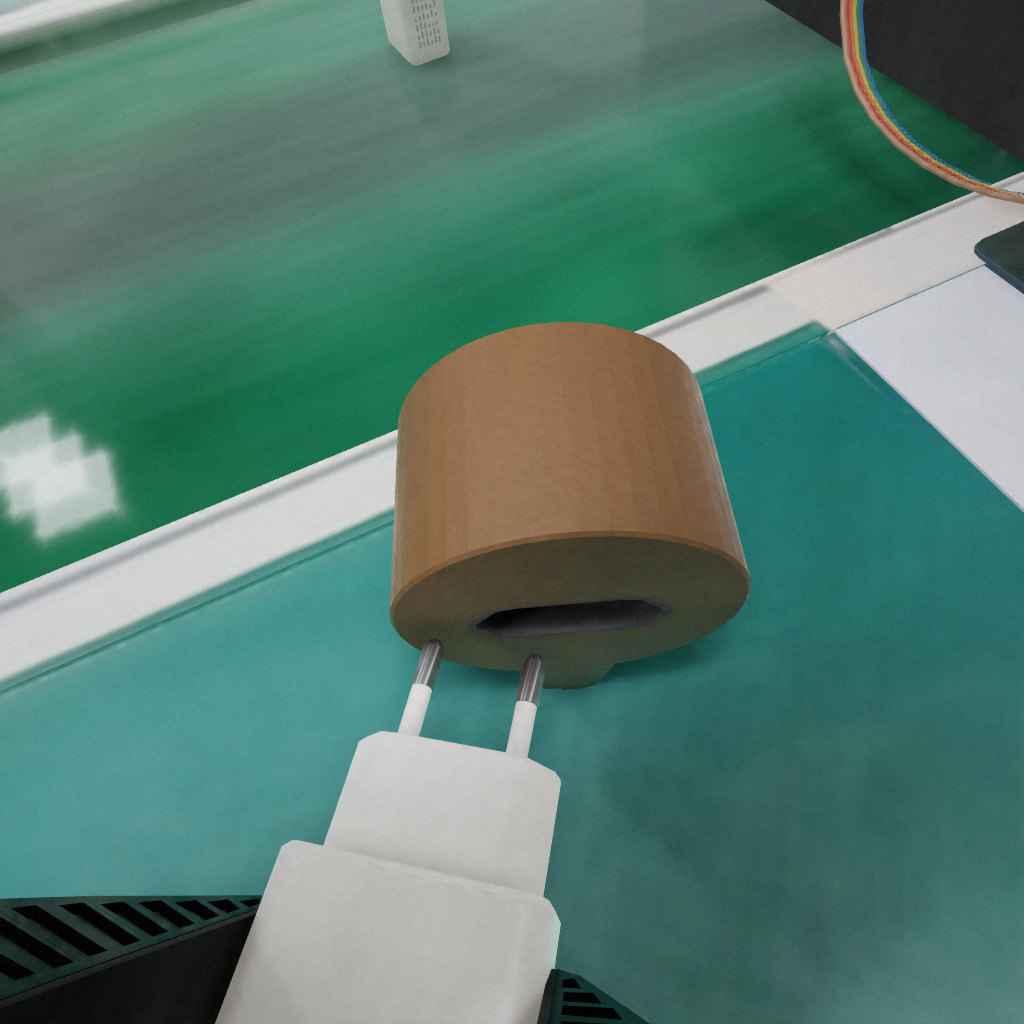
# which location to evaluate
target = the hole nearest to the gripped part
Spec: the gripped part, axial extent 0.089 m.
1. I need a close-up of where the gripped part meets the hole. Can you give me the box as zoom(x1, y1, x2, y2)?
zoom(260, 474, 810, 1024)
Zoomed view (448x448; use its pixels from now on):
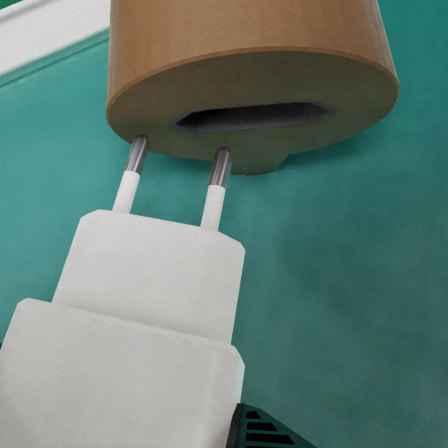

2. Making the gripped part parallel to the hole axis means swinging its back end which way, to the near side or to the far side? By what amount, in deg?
far side, 6°

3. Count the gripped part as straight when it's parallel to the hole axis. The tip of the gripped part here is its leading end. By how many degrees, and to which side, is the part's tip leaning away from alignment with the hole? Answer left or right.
15 degrees, right

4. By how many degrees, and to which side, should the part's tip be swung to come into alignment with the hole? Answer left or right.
15 degrees, left

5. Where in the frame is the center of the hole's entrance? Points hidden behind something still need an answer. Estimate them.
[251, 118]

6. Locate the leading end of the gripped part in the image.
[183, 142]

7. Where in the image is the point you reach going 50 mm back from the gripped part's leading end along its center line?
[114, 417]

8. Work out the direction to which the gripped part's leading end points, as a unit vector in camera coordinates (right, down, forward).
[0.20, -0.79, 0.58]

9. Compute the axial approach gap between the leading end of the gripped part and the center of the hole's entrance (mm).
5.1 mm

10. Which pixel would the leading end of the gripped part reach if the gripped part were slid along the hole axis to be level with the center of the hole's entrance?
[182, 120]
